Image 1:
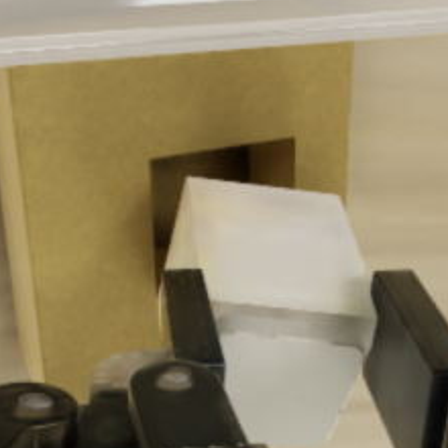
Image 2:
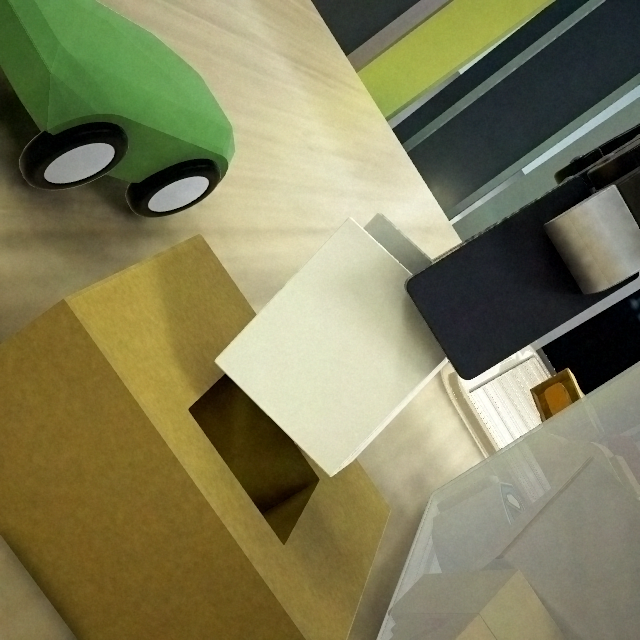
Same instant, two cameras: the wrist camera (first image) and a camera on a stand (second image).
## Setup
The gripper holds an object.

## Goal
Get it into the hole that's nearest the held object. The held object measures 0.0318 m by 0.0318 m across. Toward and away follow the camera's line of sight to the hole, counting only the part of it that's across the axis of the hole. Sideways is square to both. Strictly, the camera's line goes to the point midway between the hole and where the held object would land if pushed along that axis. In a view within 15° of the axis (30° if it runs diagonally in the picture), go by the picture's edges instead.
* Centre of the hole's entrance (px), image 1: (224, 219)
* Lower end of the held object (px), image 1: (244, 247)
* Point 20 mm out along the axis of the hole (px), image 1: (260, 254)
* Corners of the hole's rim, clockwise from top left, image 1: (149, 159), (295, 136), (292, 274), (156, 299)
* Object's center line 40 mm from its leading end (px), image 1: (271, 381)
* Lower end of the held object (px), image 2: (286, 415)
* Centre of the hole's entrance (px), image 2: (259, 447)
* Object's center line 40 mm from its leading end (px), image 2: (420, 273)
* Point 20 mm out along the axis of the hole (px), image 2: (335, 400)
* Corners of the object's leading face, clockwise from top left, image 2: (212, 361), (250, 362), (351, 462), (330, 478)
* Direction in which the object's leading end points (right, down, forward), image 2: [-0.68, 0.73, 0.07]
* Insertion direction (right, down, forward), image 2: [-0.80, 0.52, 0.31]
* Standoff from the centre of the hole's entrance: 10 mm
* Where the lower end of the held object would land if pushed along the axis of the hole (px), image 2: (250, 437)
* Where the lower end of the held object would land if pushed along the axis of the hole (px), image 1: (228, 231)

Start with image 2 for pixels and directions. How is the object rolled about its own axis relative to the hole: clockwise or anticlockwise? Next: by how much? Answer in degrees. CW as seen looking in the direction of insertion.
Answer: Clockwise, 11 degrees

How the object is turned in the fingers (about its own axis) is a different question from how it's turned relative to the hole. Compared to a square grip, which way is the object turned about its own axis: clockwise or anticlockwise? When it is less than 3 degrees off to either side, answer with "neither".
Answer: Clockwise

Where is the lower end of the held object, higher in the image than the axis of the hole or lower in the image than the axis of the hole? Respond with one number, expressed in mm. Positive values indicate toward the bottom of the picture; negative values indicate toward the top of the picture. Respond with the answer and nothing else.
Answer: -3

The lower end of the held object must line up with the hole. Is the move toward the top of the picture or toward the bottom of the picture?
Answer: Down

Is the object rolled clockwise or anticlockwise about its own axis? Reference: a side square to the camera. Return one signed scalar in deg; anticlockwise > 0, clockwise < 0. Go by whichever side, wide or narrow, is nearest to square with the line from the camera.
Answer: -6

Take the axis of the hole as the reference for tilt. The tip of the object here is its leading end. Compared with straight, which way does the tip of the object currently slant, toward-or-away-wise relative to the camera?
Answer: Toward the camera

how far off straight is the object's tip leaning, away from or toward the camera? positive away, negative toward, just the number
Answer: -13°

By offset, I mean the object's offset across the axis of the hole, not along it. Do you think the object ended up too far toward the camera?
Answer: Yes

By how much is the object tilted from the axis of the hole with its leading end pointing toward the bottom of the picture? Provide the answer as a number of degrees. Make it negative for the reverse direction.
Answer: +15
